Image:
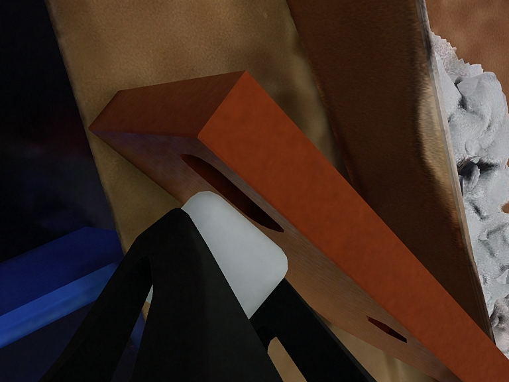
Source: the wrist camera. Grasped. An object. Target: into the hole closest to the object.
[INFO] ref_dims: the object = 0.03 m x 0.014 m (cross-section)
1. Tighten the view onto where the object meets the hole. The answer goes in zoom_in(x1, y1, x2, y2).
zoom_in(120, 70, 380, 330)
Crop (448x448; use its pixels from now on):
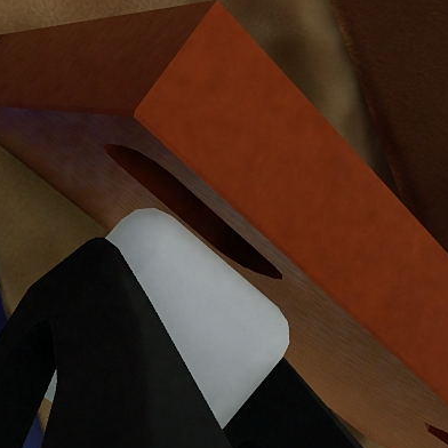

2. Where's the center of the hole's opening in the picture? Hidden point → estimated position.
(195, 214)

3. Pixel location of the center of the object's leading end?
(224, 261)

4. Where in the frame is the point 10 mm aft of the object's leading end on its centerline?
(179, 315)

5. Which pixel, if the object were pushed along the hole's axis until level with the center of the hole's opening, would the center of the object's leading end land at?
(237, 242)

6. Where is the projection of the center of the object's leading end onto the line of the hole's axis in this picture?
(182, 233)

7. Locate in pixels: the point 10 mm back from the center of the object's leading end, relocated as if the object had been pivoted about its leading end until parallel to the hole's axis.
(185, 319)

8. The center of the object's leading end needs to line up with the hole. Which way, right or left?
Left

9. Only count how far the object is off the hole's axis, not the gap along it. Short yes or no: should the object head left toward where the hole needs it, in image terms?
Yes

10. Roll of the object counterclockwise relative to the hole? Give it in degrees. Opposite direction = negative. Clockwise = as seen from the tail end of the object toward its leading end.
17

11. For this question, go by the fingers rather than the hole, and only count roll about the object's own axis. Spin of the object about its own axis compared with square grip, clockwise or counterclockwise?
Counterclockwise

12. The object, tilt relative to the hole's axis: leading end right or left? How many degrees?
Right, 6°

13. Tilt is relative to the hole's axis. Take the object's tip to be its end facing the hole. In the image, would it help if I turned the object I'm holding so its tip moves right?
No

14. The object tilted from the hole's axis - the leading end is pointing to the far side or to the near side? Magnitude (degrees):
Near side, 9°

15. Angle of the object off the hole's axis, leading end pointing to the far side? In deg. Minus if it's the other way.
-9
